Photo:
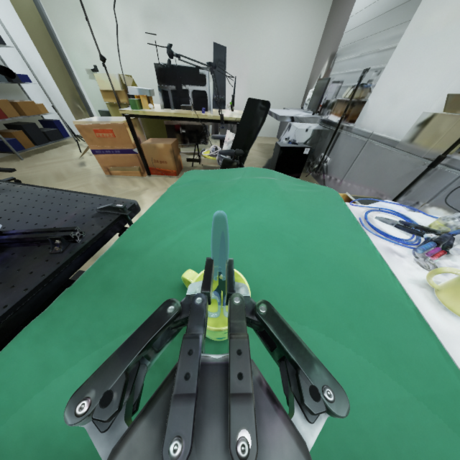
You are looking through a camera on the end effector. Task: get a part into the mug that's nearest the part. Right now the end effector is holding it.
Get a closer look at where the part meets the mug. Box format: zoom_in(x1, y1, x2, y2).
zoom_in(150, 240, 280, 370)
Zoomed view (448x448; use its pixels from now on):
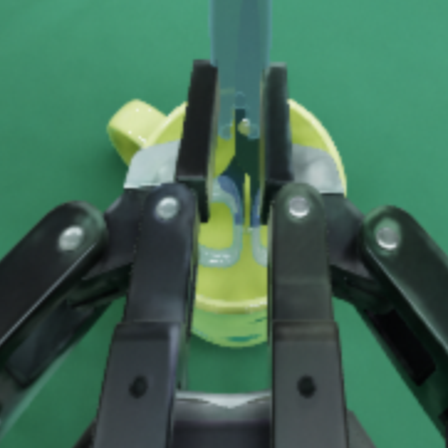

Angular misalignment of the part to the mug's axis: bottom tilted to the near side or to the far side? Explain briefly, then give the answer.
Bottom at (239, 131)
50 mm back along its center line: (240, 65)
If it were straight, that would be at (238, 54)
The difference has a component of 10.5 px to the near side
At about 2.9 px/mm, that's 10.5 / 2.9 = 3.6 mm
Its tail end leans asin(3.6 / 50) = 4° that way, so its bottom points to the far side
So: far side

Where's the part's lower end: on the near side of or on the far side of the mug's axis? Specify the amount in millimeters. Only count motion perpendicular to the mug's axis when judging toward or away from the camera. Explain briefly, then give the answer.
Bottom at (239, 131), mug at (239, 181)
Gap along the axis ≈ 26.1 mm
Pushed straight in, it lands at (240, 161)
Its miss has a component of 20.4 px to the far side
Scale that way ≈ 2.51 px/mm
Offset = 20.4 / 2.51 = 8.1 mm
So: 8.1 mm to the far side

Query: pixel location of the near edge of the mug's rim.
(240, 302)

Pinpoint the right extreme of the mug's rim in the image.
(338, 176)

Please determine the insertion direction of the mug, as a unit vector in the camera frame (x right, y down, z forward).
[-0.05, 0.70, 0.71]

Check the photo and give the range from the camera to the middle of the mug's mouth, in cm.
20.9 cm

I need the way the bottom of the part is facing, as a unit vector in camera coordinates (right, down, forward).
[-0.06, 0.65, 0.76]

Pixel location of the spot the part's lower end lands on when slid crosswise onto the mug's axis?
(238, 153)

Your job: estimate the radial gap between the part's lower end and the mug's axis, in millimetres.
8.2
